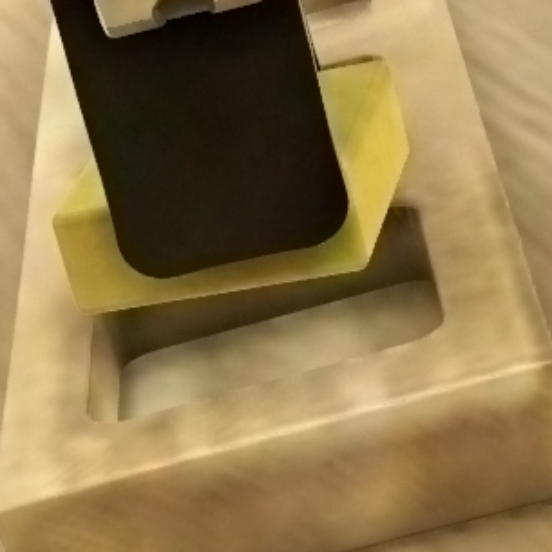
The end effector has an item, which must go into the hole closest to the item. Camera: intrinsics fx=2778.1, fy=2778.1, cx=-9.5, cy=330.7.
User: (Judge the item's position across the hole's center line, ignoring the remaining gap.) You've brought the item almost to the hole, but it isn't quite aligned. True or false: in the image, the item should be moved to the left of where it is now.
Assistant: True
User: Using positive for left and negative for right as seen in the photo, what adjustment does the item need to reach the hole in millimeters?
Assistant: +1 mm
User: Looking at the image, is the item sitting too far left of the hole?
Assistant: No
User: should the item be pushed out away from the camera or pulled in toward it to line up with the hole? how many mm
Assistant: pulled in toward the camera, 1 mm
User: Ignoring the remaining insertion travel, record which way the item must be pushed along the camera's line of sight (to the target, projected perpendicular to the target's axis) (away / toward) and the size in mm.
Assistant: Toward, 1 mm
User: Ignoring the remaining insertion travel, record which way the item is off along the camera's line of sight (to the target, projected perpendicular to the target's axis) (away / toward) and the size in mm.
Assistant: Away, 1 mm
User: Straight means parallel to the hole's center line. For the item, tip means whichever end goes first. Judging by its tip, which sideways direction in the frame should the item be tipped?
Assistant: Right
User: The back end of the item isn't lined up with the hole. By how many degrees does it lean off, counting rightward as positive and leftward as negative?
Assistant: +2°
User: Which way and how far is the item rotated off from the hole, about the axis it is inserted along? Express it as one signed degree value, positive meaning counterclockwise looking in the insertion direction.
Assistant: -11°
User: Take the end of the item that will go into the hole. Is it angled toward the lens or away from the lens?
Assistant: Toward the lens
